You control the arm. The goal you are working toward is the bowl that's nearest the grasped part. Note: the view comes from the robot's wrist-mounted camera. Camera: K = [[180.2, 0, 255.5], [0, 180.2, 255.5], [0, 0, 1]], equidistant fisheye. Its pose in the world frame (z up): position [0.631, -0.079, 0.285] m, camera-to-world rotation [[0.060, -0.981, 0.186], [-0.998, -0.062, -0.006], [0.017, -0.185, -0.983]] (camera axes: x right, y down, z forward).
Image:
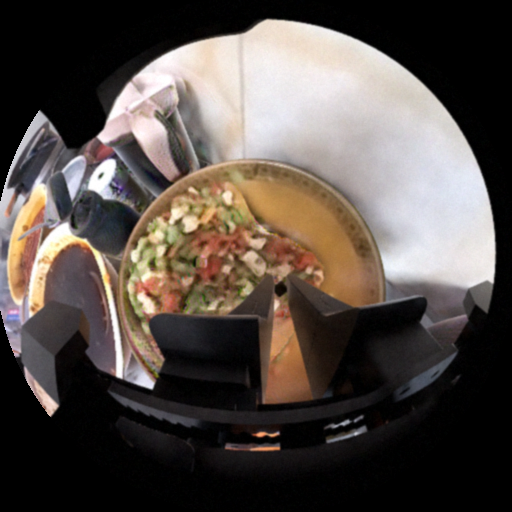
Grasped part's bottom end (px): x=279, y=289
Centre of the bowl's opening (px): x=248, y=290
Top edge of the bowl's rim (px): x=249, y=160
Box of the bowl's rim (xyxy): [121, 162, 378, 417]
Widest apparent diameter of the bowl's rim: 258 px
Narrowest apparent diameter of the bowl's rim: 254 px
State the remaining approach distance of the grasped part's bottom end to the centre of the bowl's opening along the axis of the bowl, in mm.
Can't tell exactly when looking along the axis: about 0 to 12 mm. A look from the side would help.
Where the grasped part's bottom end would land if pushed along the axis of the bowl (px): x=278, y=289
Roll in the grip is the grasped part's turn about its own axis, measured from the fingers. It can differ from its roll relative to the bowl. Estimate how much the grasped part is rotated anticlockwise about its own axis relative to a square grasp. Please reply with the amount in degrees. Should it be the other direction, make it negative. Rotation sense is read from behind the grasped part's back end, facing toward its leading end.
34
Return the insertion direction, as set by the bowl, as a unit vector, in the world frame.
[0.00, 0.00, -1.00]
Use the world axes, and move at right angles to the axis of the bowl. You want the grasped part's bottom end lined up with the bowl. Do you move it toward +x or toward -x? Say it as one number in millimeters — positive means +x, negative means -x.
-1.2
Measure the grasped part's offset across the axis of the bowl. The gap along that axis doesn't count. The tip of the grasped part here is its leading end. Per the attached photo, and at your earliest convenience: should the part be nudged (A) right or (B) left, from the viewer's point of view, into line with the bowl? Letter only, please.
B
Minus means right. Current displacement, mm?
-20.0 mm
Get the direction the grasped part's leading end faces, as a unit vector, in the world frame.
[-0.11, -0.01, -0.99]
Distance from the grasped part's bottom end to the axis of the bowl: 20.0 mm
